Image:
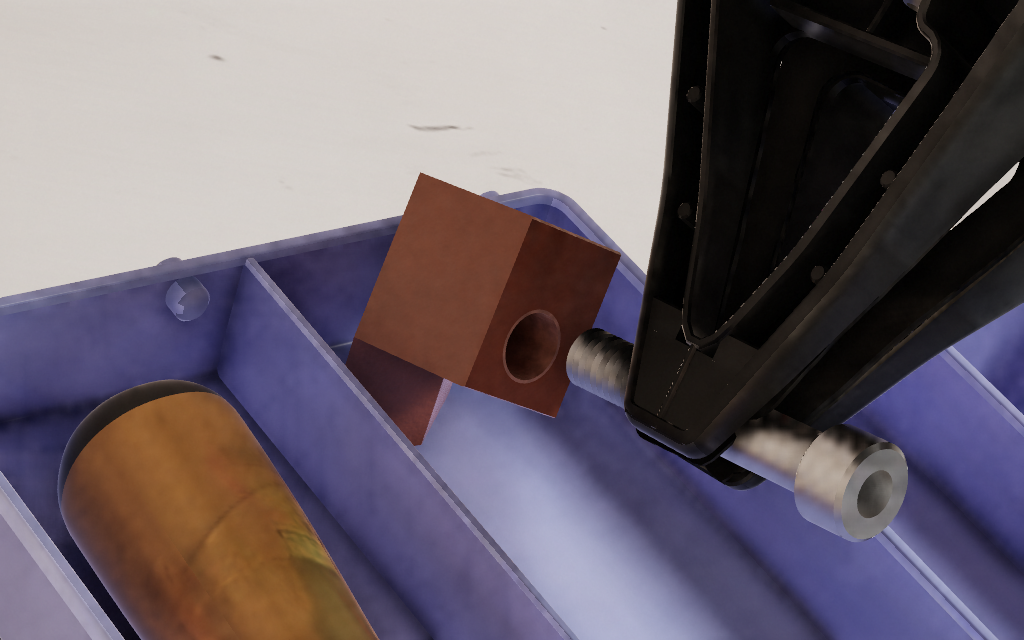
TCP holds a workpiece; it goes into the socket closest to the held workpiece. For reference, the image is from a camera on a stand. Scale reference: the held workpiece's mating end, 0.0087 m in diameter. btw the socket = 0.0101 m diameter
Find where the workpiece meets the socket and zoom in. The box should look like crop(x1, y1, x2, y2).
crop(450, 230, 640, 420)
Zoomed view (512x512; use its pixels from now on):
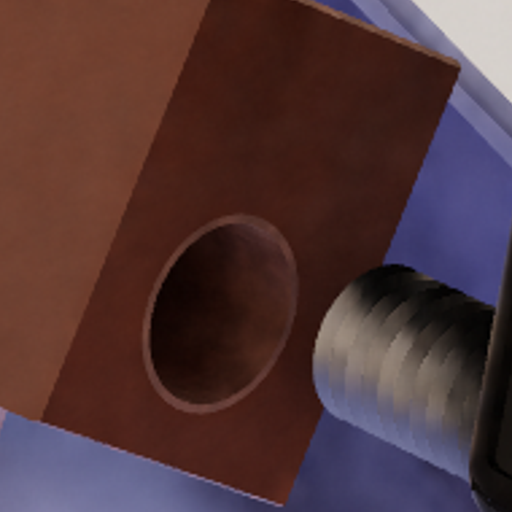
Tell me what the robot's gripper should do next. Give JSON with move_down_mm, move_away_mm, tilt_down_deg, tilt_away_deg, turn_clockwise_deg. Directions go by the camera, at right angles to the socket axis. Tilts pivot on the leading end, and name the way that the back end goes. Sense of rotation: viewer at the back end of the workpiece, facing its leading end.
{"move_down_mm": 1.9, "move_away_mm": -0.2, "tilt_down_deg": -2, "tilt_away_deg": 0, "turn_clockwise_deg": 0}
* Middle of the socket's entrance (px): (220, 314)
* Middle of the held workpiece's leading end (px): (366, 339)
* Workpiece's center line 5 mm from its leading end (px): (430, 369)
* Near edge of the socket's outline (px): (159, 288)
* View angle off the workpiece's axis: 47°
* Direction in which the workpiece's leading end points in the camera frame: [-0.65, -0.31, 0.69]
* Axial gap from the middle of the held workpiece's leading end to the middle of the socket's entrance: 10 mm
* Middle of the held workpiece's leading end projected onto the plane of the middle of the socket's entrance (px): (237, 283)
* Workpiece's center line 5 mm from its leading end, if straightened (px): (431, 367)
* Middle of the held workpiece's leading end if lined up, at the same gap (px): (350, 370)
